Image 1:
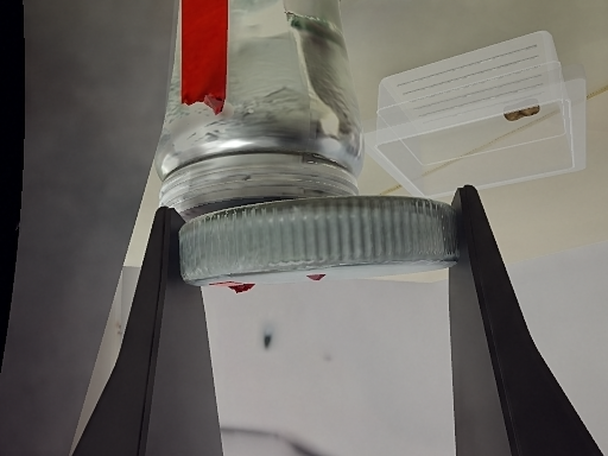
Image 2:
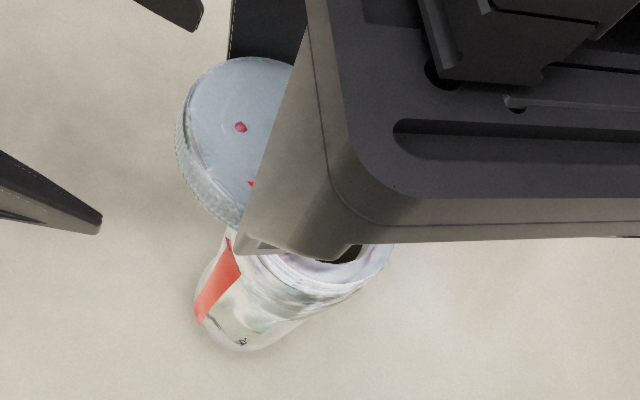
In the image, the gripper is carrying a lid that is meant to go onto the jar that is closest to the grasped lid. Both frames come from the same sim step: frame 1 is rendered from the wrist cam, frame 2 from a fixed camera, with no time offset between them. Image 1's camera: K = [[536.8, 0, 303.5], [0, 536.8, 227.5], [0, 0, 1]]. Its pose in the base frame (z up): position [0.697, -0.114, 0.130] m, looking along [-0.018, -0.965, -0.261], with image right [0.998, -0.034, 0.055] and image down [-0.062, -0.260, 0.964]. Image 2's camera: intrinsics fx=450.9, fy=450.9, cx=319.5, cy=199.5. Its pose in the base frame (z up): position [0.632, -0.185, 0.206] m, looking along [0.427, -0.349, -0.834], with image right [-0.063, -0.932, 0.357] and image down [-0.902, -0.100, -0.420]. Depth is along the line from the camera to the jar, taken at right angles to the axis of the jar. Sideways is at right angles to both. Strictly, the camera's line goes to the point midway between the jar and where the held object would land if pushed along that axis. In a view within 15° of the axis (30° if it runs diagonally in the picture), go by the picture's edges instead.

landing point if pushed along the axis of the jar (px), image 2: (265, 163)
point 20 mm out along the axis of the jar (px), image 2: (359, 178)
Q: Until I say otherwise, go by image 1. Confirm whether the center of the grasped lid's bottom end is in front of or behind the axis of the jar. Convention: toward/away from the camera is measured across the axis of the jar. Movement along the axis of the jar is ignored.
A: in front
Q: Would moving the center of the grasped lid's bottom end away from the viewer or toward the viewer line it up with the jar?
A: away
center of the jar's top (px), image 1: (261, 227)
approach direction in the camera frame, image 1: [-0.06, -0.96, 0.26]
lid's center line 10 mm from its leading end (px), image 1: (320, 273)
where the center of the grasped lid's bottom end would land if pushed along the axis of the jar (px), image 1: (315, 198)
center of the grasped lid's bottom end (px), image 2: (269, 155)
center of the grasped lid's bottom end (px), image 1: (316, 222)
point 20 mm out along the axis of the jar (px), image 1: (264, 314)
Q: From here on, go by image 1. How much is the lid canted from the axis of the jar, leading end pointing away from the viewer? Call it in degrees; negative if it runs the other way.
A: -7
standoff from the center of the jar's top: 4.9 mm
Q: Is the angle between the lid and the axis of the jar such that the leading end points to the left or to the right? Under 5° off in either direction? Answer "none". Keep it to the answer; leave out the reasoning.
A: none
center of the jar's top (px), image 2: (330, 210)
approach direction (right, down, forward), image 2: [-0.36, 0.42, 0.83]
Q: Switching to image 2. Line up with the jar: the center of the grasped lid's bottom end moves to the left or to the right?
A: right
